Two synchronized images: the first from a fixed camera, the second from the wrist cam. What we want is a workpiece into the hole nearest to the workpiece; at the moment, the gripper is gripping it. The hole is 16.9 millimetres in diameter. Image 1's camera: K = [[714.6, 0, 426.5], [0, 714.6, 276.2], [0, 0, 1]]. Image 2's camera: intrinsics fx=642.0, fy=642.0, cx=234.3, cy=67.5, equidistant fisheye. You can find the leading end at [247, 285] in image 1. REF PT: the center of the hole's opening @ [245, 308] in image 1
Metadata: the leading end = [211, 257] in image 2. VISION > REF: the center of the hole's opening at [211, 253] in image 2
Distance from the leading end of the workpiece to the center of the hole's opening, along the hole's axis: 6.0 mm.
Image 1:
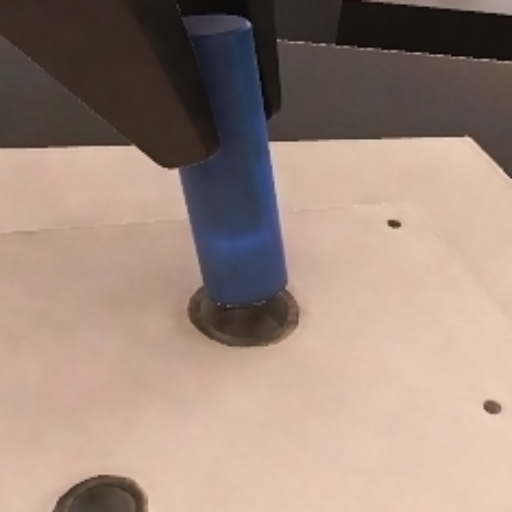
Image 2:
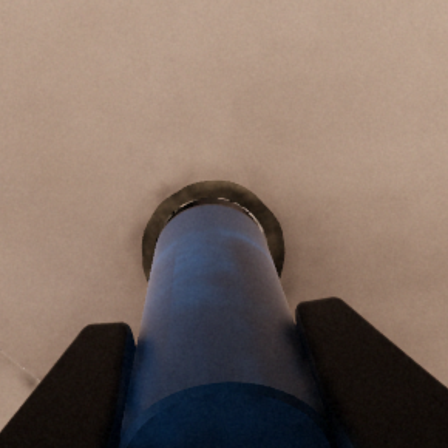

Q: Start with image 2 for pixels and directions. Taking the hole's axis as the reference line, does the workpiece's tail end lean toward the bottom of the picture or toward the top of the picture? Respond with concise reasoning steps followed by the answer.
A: Leading end at [211, 257]
30 mm back along its center line: [219, 357]
If it were straight, that would be at [209, 278]
The difference has a component of 80.2 px toward the bottom of the picture
At about 10.1 px/mm, that's 80.2 / 10.1 = 7.9 mm
Its tail end leans asin(7.9 / 30) = 15° that way, so its leading end points toward the top of the picture
=> Down

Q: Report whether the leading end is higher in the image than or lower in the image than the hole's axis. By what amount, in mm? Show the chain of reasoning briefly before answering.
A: Leading end at [211, 257], hole at [211, 253]
Gap along the axis ≈ 6.0 mm
Pushed straight in, it lands at [211, 254]
Its miss has a component of 0.8 px toward the bottom of the picture
Scale that way ≈ 6.57 px/mm
Offset = 0.8 / 6.57 = 0.1 mm
=> Lower, 0.1 mm

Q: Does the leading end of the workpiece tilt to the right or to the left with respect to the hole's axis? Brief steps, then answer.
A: Leading end at [211, 257]
30 mm back along its center line: [219, 357]
If it were straight, that would be at [209, 278]
The difference has a component of 9.8 px to the right
At about 10.51 px/mm, that's 9.8 / 10.51 = 0.9 mm
Its tail end leans asin(0.9 / 30) = 2° that way, so its leading end points to the left
=> Left
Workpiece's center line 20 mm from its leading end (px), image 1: [230, 191]
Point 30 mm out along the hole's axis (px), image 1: [259, 179]
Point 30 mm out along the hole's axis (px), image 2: [209, 271]
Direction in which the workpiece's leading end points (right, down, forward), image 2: [-0.06, -0.04, 1.00]
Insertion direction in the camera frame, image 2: [-0.03, 0.22, 0.97]
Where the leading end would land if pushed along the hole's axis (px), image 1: [245, 308]
